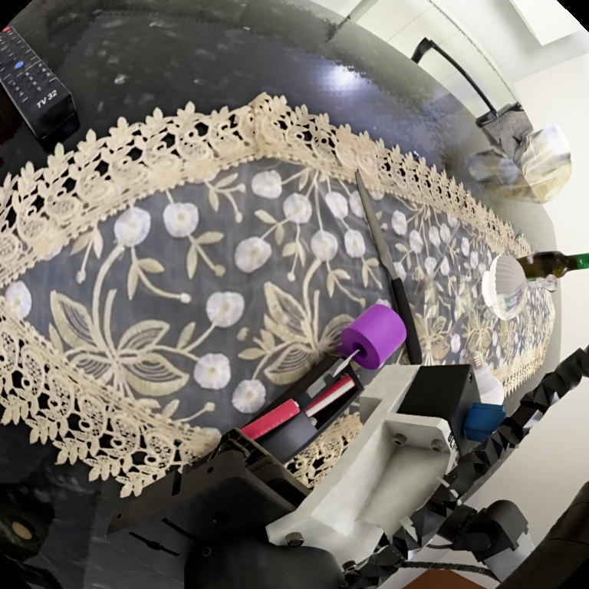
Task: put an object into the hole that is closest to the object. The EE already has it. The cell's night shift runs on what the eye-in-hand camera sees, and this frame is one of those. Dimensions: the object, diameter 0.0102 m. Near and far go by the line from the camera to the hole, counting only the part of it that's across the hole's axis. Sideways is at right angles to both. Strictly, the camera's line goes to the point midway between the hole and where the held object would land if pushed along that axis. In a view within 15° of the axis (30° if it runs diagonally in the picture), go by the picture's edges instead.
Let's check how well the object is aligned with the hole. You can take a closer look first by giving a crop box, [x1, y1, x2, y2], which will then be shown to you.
[210, 260, 400, 450]
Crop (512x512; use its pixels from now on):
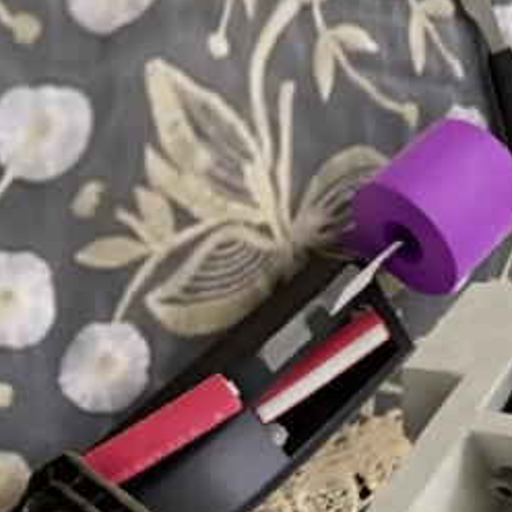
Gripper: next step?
Tilt the object's rear end 6° toward the bottom of the picture and 12° to the near side, pivoting on its leading end. Move the object 1.7 mm to the far side. Then guide it straight in.
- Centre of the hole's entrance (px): [402, 242]
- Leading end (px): [234, 387]
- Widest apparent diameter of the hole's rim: 54 px
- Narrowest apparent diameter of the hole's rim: 26 px
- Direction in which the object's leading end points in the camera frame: [0.83, -0.52, 0.19]
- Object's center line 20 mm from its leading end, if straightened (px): [170, 438]
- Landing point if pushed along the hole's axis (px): [404, 240]
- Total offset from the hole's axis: 1.7 mm
